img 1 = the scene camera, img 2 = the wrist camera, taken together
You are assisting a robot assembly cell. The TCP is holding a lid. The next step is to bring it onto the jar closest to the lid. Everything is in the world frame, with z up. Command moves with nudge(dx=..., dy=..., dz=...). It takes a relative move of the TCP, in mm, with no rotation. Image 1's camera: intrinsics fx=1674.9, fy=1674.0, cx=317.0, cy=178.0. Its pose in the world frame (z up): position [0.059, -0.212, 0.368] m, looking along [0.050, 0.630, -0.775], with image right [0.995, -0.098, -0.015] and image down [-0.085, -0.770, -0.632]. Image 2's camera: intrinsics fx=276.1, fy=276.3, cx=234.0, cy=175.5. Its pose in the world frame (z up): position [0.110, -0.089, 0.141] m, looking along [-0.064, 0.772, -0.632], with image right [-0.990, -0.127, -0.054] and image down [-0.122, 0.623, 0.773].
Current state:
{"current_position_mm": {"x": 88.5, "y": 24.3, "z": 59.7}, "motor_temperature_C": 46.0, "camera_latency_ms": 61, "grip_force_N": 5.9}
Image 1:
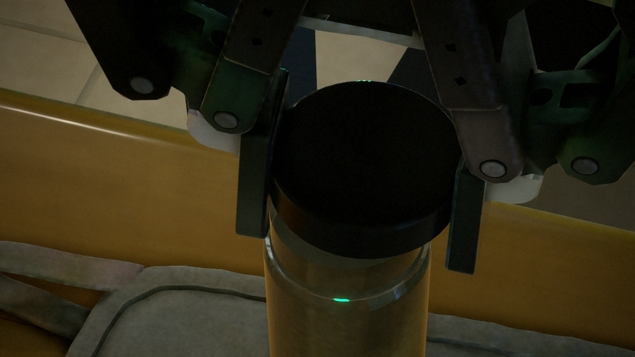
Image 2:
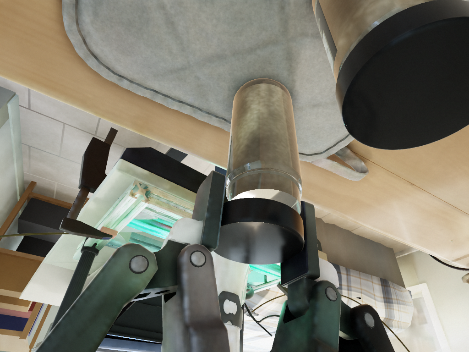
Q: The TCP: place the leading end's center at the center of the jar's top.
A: nudge(dx=-4.1, dy=-0.1, dz=-7.9)
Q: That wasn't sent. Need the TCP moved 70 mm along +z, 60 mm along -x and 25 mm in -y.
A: nudge(dx=-60.0, dy=-25.0, dz=70.0)
